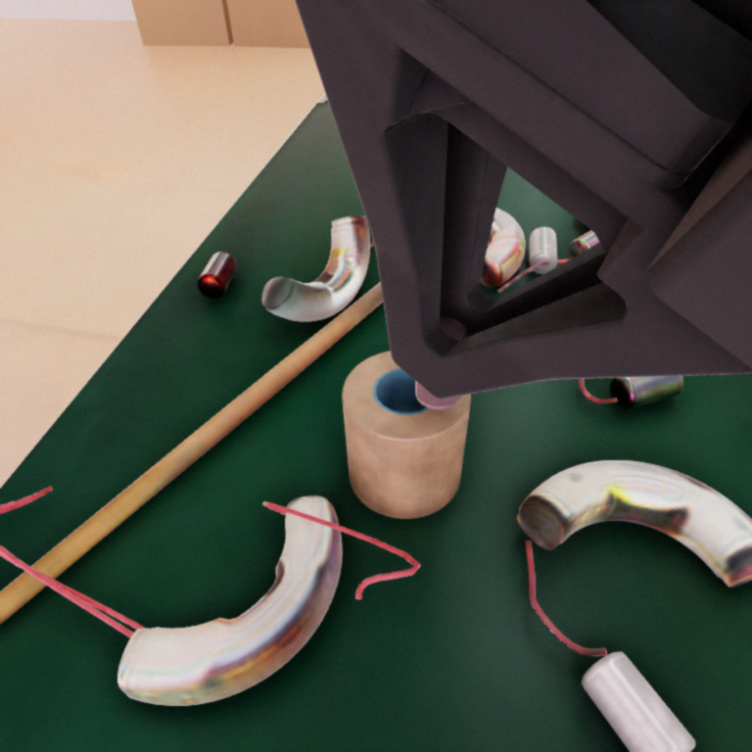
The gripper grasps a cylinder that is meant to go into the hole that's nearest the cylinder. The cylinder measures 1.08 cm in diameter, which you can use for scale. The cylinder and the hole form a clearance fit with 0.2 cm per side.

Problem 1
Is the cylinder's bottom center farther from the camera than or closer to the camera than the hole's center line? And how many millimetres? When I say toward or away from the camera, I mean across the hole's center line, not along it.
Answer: closer, 6 mm
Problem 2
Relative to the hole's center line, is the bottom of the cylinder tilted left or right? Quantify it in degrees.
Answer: right, 1°
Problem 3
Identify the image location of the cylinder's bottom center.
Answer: (438, 395)
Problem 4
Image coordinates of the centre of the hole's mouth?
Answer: (406, 390)
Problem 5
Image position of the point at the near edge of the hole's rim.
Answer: (404, 412)
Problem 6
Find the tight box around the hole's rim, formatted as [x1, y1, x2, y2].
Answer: [375, 370, 436, 412]
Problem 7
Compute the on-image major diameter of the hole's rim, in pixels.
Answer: 61 px
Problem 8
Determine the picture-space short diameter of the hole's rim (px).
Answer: 42 px
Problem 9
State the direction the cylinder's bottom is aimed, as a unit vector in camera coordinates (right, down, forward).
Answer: [0.04, 0.74, 0.67]
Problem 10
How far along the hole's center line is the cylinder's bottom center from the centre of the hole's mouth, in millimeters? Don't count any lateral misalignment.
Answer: 4 mm
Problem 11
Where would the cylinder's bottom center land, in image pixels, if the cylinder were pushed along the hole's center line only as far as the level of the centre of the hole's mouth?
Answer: (437, 408)
